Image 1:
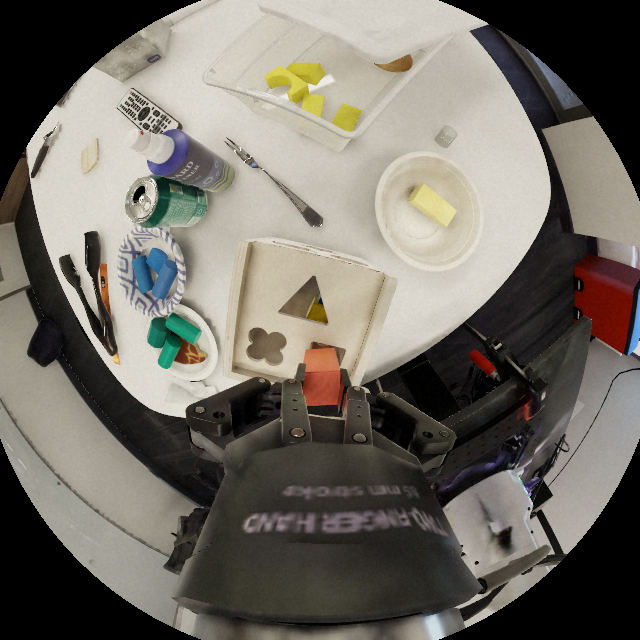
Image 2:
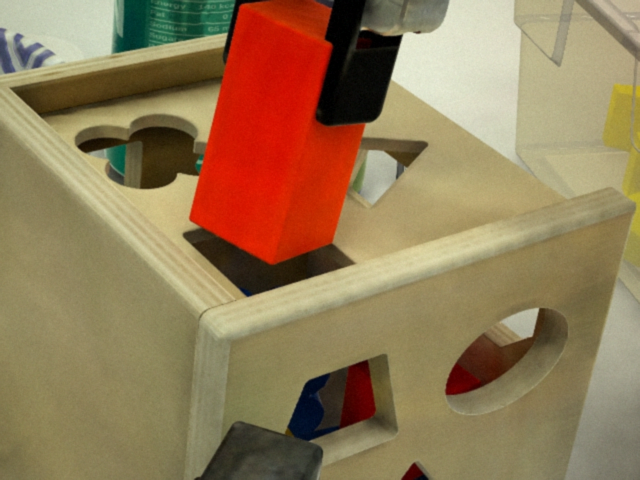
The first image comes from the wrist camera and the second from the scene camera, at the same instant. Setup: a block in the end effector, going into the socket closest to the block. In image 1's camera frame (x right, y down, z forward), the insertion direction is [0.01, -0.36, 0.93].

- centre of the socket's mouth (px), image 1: [324, 360]
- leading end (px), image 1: [321, 362]
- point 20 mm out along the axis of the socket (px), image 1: [324, 371]
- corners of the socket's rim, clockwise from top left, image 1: [311, 341], [346, 349], [336, 377], [303, 370]
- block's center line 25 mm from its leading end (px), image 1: [321, 371]
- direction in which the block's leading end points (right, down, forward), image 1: [-0.01, -0.16, 0.99]
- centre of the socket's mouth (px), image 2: [269, 250]
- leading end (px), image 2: [260, 232]
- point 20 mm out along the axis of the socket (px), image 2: [277, 185]
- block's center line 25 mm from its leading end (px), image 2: [283, 147]
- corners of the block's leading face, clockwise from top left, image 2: [186, 220], [251, 201], [333, 244], [271, 267]
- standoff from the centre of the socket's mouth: 4 mm
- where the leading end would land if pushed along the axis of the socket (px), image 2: [259, 245]
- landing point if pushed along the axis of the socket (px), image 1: [321, 360]

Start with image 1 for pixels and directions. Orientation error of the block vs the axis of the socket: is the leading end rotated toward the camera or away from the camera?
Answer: away

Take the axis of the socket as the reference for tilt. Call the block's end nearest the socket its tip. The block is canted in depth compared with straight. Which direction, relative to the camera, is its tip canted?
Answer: Away from the camera

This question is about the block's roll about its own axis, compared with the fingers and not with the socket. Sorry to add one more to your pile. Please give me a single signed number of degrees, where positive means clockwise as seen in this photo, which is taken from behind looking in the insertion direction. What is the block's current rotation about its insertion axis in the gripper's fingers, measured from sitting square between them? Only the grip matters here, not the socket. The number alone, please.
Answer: -11

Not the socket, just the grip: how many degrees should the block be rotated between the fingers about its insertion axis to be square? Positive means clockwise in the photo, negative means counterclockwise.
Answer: 11°

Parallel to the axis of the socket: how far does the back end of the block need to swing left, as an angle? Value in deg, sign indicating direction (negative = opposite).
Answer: 1

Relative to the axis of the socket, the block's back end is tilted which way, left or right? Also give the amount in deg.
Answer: 1 degree right

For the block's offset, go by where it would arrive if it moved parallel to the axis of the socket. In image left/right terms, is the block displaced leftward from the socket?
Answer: Yes

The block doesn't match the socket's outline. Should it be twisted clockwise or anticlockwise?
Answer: clockwise

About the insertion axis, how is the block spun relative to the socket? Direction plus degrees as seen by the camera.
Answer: CCW 18°

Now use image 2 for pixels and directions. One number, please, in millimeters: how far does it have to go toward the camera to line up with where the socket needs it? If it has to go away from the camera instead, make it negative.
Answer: +2 mm

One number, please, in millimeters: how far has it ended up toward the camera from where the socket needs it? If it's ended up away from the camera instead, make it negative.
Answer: -2 mm
